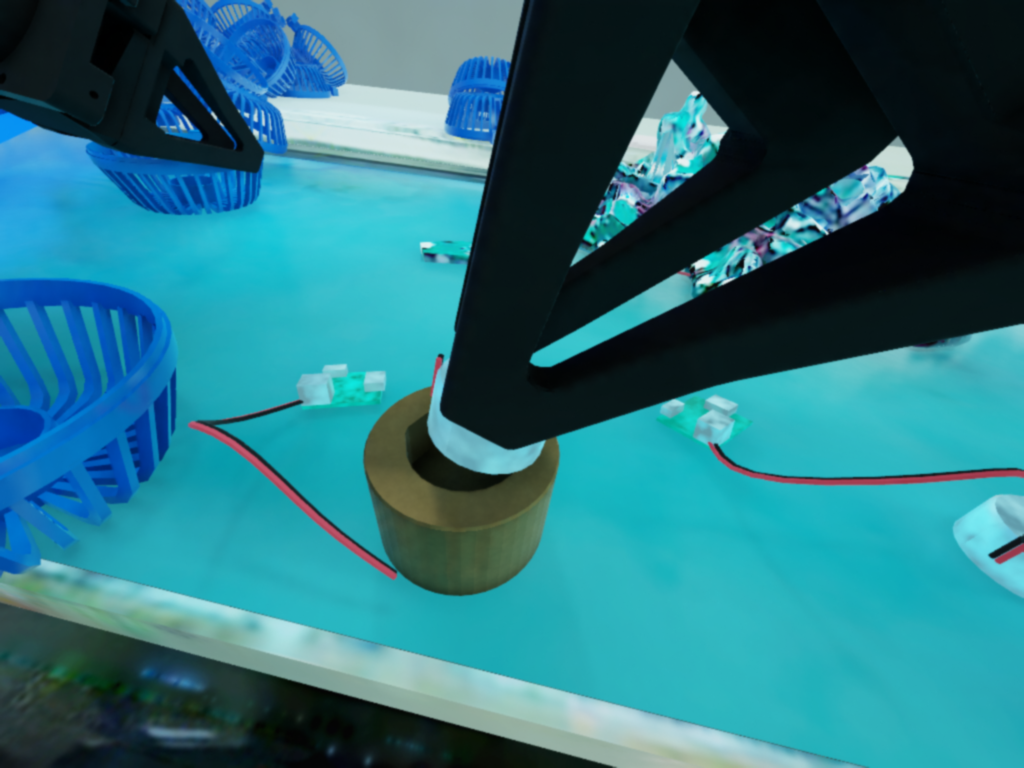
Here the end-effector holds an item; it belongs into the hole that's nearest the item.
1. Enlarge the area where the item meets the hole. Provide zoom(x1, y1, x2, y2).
zoom(350, 300, 600, 550)
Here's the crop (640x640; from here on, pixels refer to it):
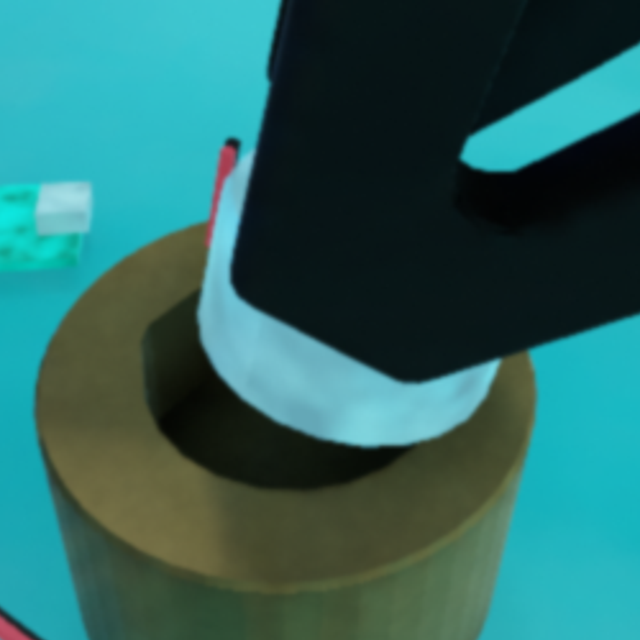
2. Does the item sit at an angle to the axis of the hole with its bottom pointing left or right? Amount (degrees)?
left, 11 degrees
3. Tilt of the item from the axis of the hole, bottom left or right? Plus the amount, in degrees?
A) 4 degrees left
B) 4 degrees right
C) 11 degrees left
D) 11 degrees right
C
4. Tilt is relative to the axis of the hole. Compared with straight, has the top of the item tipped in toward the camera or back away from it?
It has tipped 4 degrees back away from the camera.
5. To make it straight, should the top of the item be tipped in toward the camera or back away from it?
It should be tipped 4 degrees in toward the camera.
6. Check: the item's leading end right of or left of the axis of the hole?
right
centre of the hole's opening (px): x=293, y=361
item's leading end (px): x=349, y=330
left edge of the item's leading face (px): x=198, y=305
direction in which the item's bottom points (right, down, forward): [-0.26, 0.80, 0.55]
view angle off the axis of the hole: 42 degrees
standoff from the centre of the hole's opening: 3.4 mm
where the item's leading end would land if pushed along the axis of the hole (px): x=347, y=359
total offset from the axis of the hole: 4.5 mm
